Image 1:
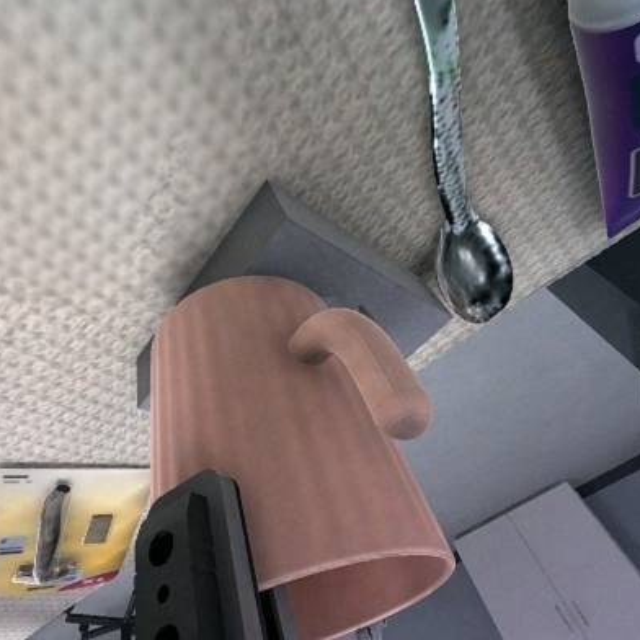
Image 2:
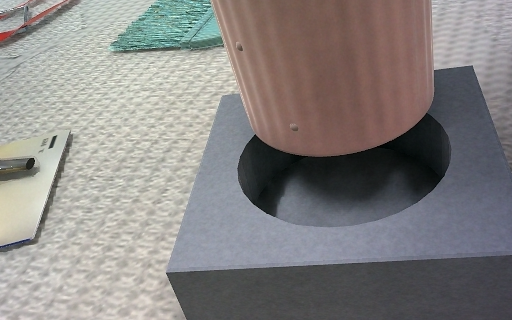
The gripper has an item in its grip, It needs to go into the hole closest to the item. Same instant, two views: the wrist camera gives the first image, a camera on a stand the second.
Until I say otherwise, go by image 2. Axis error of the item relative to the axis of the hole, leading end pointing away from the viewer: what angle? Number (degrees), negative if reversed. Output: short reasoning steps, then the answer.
If it were straight, the item would be seen about 58° from end-on
It's seen about 59° from end-on
Its tail end leans 59 - 58 = 1° away from the viewer, so its leading end points toward the viewer
Answer: -1

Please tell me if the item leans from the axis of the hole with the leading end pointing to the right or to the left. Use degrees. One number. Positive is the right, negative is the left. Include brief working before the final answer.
Leading end at (339, 102)
30 mm back along its center line: (327, 36)
If it were straight, that would be at (329, 35)
The difference has a component of 2.3 px to the left
At about 2.68 px/mm, that's 2.3 / 2.68 = 0.9 mm
Its tail end leans asin(0.9 / 30) = 2° that way, so its leading end points to the right
Answer: 2

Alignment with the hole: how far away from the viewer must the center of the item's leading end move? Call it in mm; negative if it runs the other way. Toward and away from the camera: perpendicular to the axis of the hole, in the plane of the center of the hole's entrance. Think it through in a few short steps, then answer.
Image 2: leading end at (339, 102), hole at (339, 152)
Image 1: leading end at (244, 344), hole at (301, 362)
Let g be the gap along the axis, d the offset away from image 2's camera, and s the offset to the right in image 2
s ≈ 2.6 mm
In image 2 it looks 20.2 mm out along the axis: 0.8 g + 0.6 d = 20.2
In image 1 it looks -15.4 mm out along the axis: 0.78 g - 0.47 d - 0.41 s = -15.4
Solving: g = 1.1 mm, d = 32.3 mm
Answer: -32.3
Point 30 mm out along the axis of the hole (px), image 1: (323, 416)
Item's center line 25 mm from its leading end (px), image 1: (256, 393)
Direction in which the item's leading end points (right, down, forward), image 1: [-0.23, -0.67, 0.70]
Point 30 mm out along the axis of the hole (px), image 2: (328, 81)
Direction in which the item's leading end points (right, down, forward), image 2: [0.23, 0.79, 0.57]
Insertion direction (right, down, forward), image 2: [0.21, 0.79, 0.58]
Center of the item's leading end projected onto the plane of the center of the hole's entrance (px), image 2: (339, 105)
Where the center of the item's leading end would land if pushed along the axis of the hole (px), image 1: (244, 342)

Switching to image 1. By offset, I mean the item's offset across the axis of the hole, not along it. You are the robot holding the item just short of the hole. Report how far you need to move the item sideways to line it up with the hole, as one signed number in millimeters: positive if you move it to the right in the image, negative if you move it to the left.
+20.8 mm
